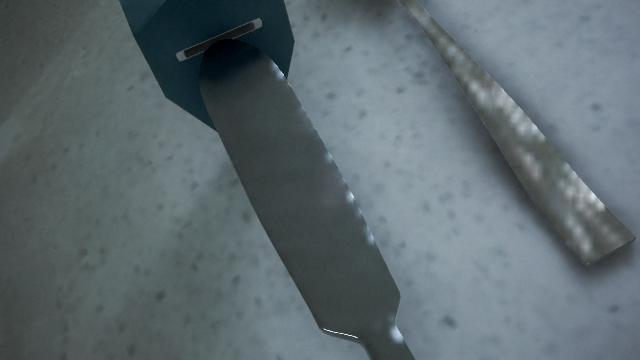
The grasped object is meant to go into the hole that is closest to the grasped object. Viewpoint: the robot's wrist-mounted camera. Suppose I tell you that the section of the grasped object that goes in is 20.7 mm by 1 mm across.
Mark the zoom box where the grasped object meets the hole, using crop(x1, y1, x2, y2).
crop(100, 0, 380, 280)
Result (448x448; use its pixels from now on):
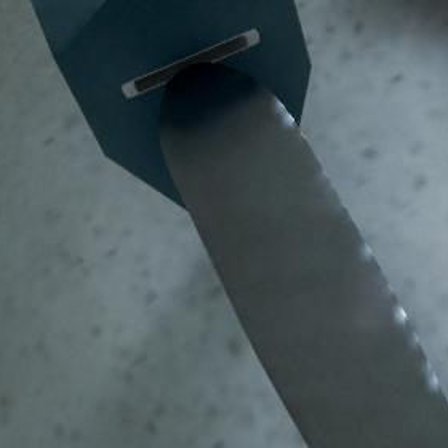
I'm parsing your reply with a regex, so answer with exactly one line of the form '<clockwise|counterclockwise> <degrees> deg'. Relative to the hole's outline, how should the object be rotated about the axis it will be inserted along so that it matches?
counterclockwise 7 deg
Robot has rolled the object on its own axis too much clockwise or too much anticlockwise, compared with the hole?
clockwise
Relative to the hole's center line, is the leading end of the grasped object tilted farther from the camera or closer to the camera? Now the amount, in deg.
closer, 4°
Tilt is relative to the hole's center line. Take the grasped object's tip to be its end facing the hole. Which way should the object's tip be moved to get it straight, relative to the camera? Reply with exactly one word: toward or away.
away
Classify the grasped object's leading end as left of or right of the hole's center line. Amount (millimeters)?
0 mm
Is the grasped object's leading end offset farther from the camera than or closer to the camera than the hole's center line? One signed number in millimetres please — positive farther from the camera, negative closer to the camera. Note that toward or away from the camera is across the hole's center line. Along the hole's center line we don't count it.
0
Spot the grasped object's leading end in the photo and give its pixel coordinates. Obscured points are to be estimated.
(191, 66)
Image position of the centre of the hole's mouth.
(191, 63)
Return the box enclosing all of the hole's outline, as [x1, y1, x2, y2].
[132, 33, 249, 93]
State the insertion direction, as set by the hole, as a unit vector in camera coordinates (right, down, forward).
[-0.39, -0.70, 0.60]
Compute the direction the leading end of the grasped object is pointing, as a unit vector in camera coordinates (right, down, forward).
[-0.41, -0.74, 0.54]
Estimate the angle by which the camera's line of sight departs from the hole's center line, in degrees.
39°
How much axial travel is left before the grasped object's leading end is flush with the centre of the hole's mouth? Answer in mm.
1 mm
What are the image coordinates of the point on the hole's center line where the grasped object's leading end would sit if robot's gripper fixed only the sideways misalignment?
(193, 66)
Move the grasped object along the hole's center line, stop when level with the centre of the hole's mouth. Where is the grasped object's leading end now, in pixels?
(190, 63)
